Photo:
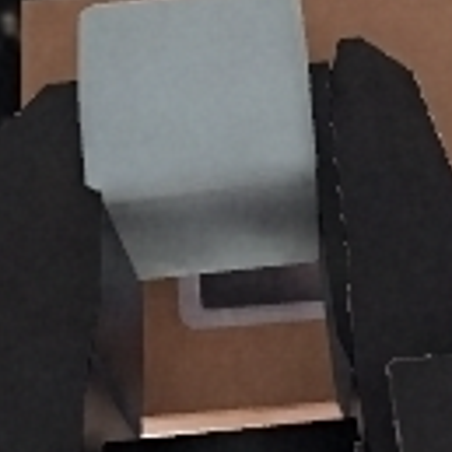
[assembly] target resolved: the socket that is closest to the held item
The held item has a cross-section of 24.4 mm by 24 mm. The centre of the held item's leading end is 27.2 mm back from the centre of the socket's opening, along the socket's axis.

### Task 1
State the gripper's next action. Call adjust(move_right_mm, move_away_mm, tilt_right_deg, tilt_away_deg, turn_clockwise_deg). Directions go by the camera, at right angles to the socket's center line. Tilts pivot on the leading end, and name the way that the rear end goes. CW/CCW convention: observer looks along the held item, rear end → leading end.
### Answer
adjust(9.2, 4.2, 4, -8, 0)

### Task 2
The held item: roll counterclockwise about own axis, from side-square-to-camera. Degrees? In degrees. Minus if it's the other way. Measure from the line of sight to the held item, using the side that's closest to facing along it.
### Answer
-8.2
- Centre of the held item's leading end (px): (216, 182)
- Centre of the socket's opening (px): (285, 209)
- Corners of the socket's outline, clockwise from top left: (185, 129), (367, 114), (392, 295), (197, 311)
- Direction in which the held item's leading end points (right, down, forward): [0.10, 0.51, 0.86]
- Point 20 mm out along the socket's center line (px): (288, 167)
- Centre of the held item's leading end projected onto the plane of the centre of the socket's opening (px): (223, 238)
